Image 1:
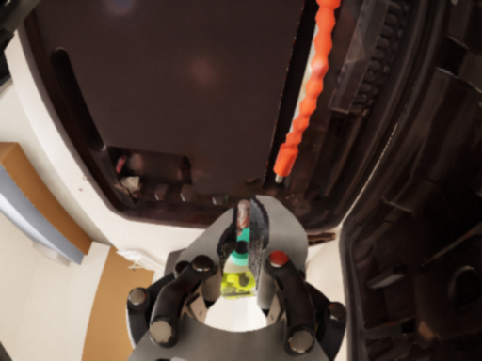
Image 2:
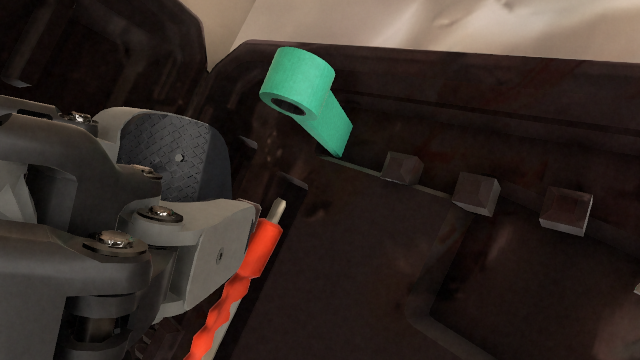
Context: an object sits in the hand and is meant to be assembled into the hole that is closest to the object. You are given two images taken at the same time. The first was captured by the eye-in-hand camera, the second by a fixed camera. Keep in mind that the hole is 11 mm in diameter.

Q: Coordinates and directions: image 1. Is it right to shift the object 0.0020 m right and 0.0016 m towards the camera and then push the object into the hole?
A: Not yet. That move goes the wrong way. Tilt the object's tail end 6° towards the camera, pivoting on its leading end. Move the object 0.0020 m left and 0.0016 m towards the camera. Then push it straight in.
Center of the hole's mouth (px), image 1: (241, 247)
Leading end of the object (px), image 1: (244, 224)
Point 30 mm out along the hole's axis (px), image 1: (241, 228)
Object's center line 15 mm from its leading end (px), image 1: (244, 209)
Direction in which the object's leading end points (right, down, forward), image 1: [0.00, 0.75, 0.66]
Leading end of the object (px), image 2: (249, 201)
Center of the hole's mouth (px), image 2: (288, 107)
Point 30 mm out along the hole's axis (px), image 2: (254, 191)
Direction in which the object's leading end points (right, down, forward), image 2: [0.30, -0.95, 0.04]
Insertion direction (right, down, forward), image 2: [0.36, -0.92, 0.13]
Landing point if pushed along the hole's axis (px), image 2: (287, 108)
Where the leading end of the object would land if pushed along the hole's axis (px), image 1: (244, 245)
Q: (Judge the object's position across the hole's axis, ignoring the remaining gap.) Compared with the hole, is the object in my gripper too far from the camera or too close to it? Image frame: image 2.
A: It's too far from the camera.
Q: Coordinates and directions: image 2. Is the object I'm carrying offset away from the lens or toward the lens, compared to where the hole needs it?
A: It's offset away from the lens.
